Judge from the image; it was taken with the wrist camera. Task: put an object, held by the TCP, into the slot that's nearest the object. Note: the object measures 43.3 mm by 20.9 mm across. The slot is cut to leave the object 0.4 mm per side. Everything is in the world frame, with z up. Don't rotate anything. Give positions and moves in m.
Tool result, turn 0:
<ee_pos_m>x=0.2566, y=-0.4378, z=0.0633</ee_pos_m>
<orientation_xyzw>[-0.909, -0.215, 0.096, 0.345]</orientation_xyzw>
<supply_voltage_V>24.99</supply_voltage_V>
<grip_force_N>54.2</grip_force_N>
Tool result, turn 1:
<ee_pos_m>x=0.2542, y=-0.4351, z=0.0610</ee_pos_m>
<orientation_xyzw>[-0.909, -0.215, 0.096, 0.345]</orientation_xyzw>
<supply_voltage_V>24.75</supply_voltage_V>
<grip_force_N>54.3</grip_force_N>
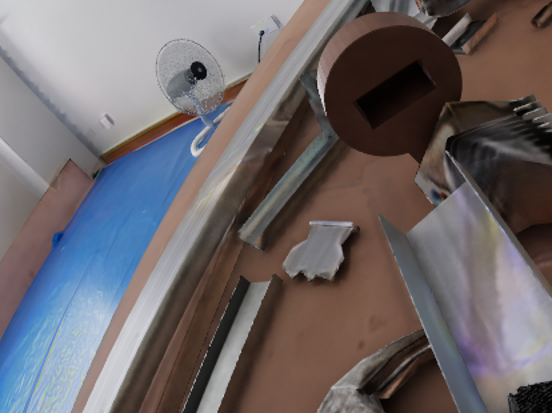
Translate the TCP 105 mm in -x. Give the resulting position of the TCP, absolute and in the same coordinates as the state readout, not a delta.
x=0.1492, y=-0.4351, z=0.0610
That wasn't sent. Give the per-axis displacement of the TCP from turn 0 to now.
x=-0.0024, y=0.0027, z=-0.0023
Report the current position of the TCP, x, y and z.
x=0.2542, y=-0.4351, z=0.0610
